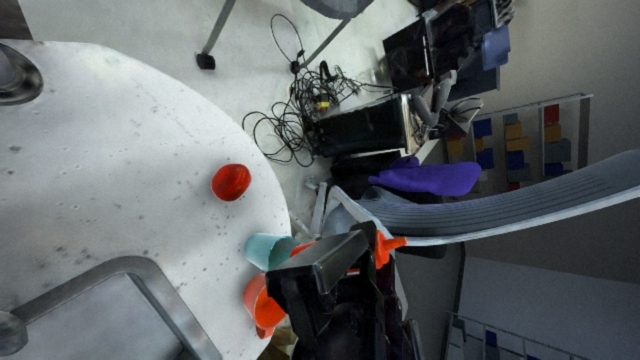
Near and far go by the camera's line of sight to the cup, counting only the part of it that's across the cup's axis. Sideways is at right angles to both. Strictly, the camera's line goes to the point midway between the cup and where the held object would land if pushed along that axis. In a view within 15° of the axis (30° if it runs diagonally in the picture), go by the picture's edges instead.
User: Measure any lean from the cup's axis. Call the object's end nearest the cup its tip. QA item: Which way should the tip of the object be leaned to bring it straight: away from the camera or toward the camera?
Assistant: The tip should be leaned 3° away from the camera.

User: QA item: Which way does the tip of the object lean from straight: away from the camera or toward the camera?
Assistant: The tip leans 3° toward the camera.

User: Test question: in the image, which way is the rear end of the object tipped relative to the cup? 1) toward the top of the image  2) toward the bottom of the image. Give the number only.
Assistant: 1

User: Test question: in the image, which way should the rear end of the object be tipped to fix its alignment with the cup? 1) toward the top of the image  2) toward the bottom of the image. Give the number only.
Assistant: 2

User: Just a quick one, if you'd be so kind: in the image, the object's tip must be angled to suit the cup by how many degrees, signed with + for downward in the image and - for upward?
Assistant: -18°
